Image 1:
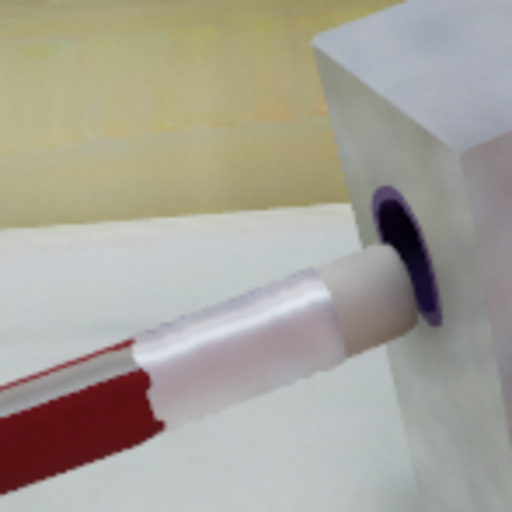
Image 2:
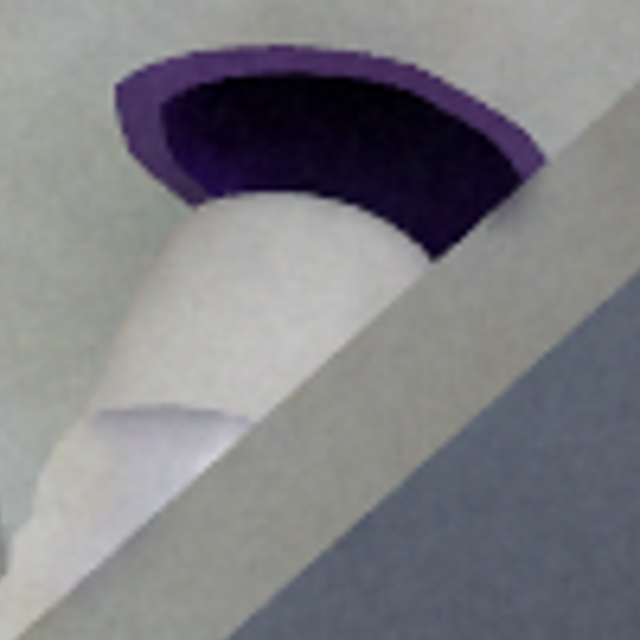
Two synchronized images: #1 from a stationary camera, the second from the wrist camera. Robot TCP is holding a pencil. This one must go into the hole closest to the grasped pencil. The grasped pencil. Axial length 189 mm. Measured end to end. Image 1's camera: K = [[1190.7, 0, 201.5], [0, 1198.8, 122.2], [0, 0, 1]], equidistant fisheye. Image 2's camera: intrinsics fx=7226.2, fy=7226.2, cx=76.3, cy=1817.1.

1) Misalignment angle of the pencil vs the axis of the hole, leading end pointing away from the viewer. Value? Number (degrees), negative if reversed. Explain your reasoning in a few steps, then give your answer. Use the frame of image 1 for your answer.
If it were straight, the pencil would be seen about 75° from end-on
It's seen about 74° from end-on
Its back end leans 75 - 74 = 1° toward the viewer, so its leading end points away from the viewer
Final answer: 1
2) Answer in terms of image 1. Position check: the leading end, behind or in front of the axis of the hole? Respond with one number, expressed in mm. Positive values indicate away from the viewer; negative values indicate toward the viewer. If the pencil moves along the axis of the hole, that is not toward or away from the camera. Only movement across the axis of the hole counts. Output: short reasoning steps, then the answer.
Image 1: leading end at (401, 281), hole at (406, 252)
Image 2: leading end at (330, 266), hole at (365, 189)
Let g be the gap along the axis, d the offset away from image 1's camera, and s the offset downward in image 1
s ≈ 1.7 mm
In image 1 it looks 1.1 mm out along the axis: 0.96 g + 0.27 d = 1.1
In image 2 it looks 0.0 mm across the axis (right is positive): -0.66 d + 0.75 s = 0.0
Solving: g = 0.6 mm, d = 1.9 mm
Final answer: 1.9
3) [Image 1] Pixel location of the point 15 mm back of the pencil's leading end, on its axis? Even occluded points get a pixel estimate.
(199, 361)
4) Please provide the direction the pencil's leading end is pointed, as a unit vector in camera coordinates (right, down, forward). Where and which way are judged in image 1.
[0.93, -0.33, 0.17]
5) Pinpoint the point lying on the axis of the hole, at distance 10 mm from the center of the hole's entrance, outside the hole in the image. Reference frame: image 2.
(184, 600)
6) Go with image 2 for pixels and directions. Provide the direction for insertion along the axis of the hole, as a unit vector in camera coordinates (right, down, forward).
[0.37, -0.89, 0.26]
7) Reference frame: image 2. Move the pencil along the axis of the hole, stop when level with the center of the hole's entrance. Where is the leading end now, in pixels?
(340, 243)
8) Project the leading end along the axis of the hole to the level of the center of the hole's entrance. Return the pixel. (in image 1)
(408, 278)
